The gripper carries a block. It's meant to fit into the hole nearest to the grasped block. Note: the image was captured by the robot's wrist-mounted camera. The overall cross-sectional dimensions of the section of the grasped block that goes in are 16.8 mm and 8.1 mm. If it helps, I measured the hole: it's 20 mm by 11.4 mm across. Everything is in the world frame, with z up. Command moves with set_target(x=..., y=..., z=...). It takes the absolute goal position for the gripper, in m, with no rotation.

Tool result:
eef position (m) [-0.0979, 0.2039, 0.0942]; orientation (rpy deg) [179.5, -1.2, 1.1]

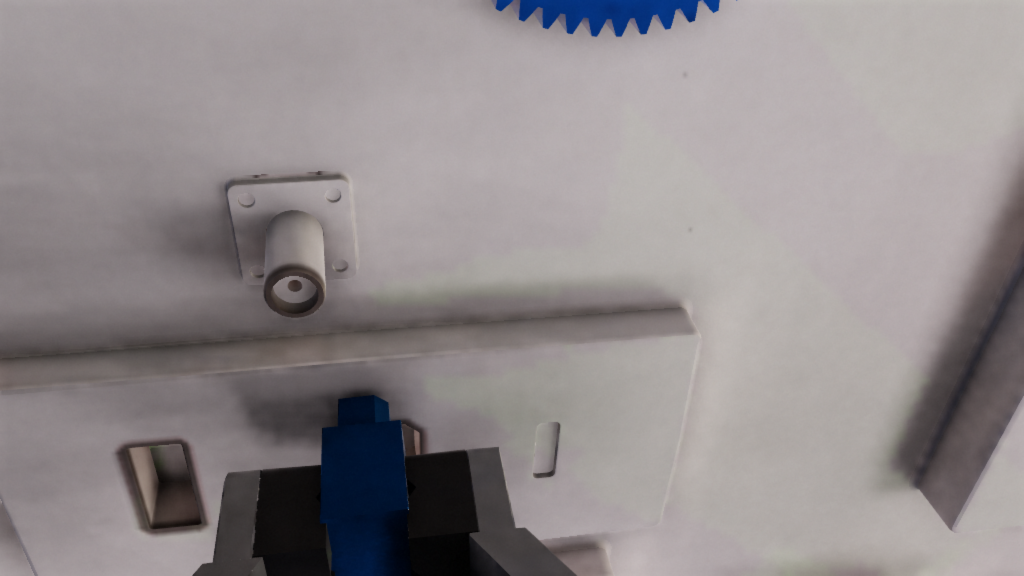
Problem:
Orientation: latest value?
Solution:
[179.5, -1.2, 1.1]
